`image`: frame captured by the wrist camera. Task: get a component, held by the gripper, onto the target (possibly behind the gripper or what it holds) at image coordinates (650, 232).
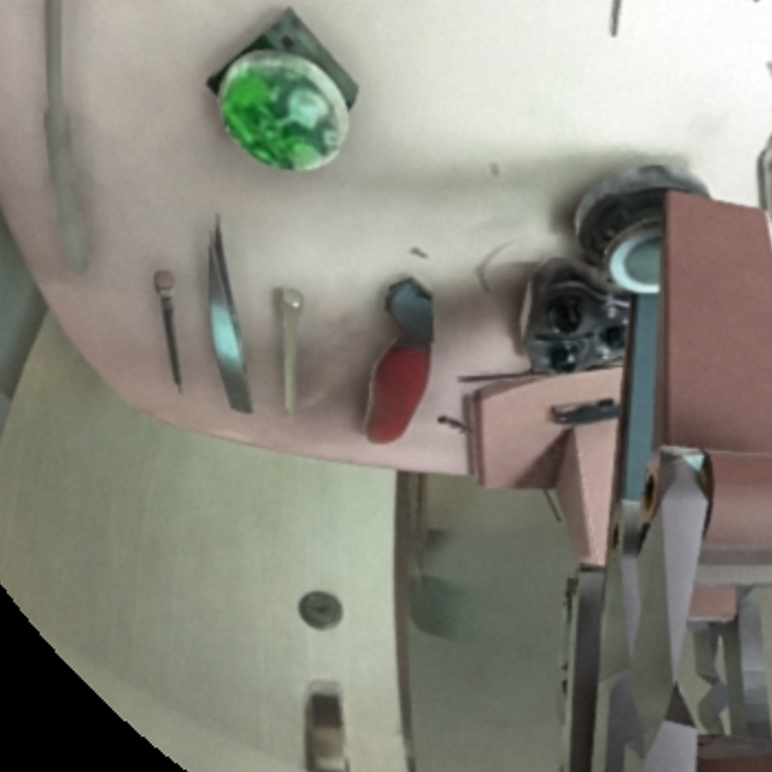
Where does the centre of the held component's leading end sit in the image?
(658, 251)
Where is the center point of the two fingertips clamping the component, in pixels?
(693, 269)
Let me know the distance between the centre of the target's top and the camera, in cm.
13.9 cm
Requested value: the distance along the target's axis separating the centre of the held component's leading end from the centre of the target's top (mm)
9.4
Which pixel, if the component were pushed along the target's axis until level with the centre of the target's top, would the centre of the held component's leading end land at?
(648, 220)
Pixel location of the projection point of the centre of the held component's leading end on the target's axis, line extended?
(659, 263)
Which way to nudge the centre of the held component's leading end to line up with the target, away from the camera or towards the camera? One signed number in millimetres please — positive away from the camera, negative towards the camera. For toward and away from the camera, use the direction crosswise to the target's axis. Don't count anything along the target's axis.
4.2
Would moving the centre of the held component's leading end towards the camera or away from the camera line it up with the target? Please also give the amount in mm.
4.2 mm away
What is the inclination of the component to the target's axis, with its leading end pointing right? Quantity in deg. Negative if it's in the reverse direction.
2
